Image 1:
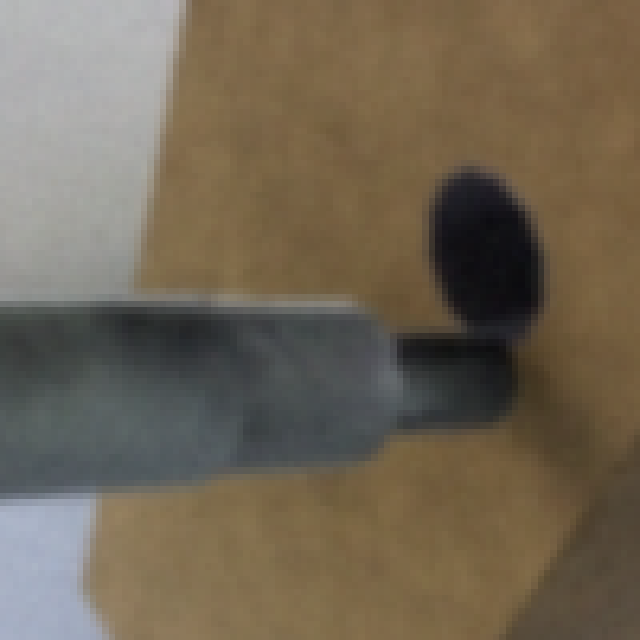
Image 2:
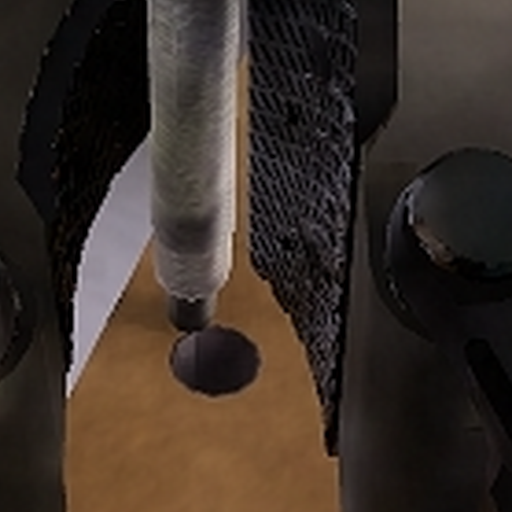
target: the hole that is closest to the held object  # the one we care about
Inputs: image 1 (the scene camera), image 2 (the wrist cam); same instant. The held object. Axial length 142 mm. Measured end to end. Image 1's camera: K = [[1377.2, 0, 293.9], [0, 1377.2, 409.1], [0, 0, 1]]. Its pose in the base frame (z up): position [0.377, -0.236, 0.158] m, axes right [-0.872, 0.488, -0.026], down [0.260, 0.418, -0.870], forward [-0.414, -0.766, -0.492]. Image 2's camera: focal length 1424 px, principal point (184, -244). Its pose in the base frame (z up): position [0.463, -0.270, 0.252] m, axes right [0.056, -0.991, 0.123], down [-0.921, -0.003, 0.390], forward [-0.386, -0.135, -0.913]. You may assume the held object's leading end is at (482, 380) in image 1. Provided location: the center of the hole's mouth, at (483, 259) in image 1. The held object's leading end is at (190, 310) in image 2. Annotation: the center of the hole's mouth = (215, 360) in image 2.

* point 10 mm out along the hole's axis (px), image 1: (343, 300)
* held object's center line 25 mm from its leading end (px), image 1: (116, 391)
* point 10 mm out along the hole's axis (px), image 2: (216, 295)
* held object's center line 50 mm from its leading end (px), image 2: (197, 53)
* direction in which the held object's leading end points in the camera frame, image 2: [-0.01, 0.77, 0.64]
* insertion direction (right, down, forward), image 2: [-0.01, 0.92, 0.39]
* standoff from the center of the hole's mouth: 1.5 mm
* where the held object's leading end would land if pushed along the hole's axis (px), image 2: (190, 319)
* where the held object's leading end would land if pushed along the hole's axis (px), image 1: (501, 373)
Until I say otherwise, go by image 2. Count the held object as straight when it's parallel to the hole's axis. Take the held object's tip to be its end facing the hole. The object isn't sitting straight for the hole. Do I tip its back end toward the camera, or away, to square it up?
Away
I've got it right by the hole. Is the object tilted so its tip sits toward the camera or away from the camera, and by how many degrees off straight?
Tip away from the camera, 17°
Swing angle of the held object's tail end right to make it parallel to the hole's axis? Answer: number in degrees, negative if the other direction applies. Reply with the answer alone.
-1
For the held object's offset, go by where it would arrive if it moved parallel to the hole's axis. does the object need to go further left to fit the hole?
no
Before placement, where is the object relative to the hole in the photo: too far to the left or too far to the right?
It's too far to the left.
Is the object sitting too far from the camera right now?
Yes
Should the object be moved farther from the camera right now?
No
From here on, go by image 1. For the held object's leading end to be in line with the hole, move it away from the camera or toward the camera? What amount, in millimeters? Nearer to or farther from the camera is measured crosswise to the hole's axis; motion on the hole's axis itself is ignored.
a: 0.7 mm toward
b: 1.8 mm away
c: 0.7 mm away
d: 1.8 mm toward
d
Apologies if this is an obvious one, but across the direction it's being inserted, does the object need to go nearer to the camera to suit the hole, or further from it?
nearer
